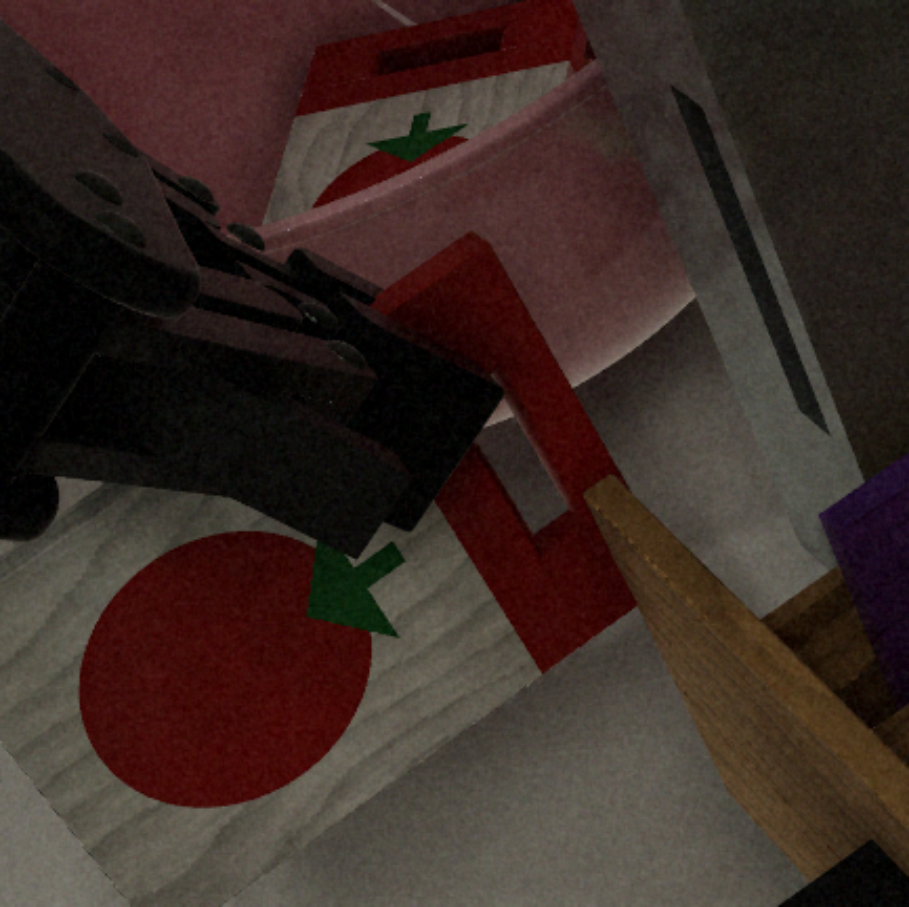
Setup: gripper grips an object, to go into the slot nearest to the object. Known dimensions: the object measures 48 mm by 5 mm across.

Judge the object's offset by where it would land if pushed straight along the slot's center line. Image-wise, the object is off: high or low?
Low

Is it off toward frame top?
No

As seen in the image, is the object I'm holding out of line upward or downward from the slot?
downward

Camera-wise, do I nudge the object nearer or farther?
farther
